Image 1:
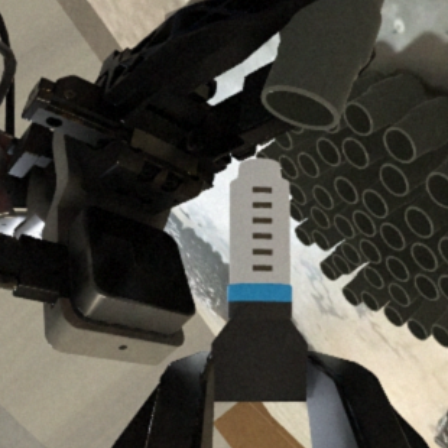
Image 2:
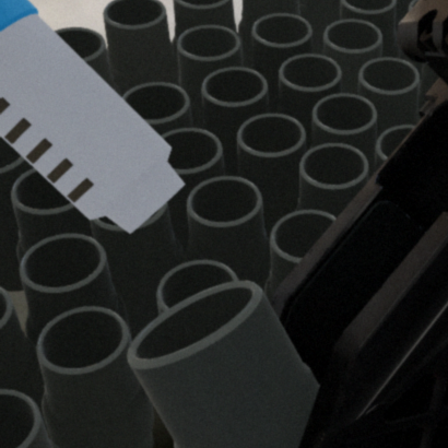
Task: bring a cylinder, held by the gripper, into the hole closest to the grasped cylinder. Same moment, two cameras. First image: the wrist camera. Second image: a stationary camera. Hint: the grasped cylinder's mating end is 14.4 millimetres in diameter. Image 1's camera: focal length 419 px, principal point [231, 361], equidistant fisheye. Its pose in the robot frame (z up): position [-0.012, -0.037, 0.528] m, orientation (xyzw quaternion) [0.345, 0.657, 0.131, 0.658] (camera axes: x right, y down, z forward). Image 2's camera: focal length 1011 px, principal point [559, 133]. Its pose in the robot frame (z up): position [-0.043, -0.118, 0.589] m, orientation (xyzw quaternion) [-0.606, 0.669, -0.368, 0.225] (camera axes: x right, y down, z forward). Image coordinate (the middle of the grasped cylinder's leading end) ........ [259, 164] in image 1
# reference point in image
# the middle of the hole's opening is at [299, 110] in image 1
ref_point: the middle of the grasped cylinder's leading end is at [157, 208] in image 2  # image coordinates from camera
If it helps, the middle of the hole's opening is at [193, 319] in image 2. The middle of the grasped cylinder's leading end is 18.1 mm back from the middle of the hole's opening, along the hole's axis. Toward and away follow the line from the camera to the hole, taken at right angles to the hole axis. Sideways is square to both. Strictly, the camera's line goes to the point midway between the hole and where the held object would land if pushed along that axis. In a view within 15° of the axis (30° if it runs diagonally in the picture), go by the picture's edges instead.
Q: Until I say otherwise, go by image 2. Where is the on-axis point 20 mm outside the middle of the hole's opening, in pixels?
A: [126, 204]

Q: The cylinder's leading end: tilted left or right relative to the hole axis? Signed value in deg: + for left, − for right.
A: -15

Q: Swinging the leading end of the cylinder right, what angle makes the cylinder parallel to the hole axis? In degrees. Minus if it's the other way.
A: -15

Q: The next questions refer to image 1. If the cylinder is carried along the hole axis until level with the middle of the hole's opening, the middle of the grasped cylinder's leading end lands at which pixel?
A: [282, 105]

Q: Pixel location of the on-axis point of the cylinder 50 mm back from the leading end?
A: [259, 367]

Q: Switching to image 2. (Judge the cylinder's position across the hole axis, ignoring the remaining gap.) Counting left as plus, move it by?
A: 3 mm

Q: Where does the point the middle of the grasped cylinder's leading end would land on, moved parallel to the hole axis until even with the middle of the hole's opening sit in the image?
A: [218, 312]

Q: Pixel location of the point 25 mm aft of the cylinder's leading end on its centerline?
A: [21, 77]

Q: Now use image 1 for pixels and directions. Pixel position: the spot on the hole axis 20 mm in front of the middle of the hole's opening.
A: [274, 177]

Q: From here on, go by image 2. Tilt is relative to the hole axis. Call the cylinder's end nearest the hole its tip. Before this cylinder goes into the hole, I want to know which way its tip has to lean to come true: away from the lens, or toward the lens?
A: Away from the lens

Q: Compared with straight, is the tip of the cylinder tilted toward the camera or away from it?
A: The tip is tilted 12° toward the camera.

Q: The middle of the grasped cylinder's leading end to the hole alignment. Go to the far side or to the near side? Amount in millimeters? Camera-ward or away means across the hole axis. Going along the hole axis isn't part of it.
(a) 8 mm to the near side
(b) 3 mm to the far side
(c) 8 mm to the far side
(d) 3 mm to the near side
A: b

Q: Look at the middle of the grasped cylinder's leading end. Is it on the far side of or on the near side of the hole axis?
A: near side
